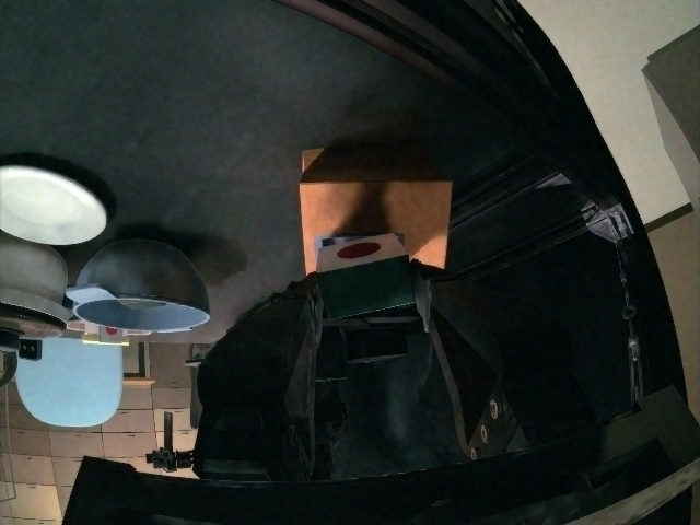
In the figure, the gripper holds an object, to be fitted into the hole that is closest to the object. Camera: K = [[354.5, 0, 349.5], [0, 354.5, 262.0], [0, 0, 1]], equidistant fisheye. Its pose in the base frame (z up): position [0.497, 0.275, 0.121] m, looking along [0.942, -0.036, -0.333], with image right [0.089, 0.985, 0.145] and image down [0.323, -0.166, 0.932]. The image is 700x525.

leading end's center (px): (360, 260)
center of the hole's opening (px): (359, 257)
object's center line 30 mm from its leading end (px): (365, 283)
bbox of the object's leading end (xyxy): [318, 232, 400, 286]
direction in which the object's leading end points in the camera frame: [-0.04, -0.31, 0.95]
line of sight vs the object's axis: 18 degrees
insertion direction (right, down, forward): [-0.04, -0.46, 0.89]
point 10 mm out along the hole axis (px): (361, 267)
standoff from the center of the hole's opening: 0.003 m
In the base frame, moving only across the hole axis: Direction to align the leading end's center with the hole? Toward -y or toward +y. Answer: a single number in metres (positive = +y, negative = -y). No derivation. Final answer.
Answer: 0.000
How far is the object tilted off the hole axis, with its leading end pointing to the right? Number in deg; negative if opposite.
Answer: -1
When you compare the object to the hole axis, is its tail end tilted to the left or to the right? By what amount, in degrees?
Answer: right, 1 degree
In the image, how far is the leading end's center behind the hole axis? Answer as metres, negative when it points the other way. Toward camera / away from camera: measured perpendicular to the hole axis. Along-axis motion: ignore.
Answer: 0.000
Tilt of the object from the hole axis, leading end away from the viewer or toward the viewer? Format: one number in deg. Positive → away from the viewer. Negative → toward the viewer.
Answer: 9
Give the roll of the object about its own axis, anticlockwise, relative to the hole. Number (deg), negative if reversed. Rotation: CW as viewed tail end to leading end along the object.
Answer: 10
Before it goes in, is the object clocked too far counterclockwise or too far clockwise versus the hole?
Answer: counterclockwise
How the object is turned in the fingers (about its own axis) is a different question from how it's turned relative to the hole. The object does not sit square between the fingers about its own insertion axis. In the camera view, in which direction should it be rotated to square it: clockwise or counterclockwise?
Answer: Clockwise
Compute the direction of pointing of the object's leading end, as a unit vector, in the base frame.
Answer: [0.79, -0.02, -0.61]
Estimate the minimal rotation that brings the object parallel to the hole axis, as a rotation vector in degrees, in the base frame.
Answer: [1, 9, 1]
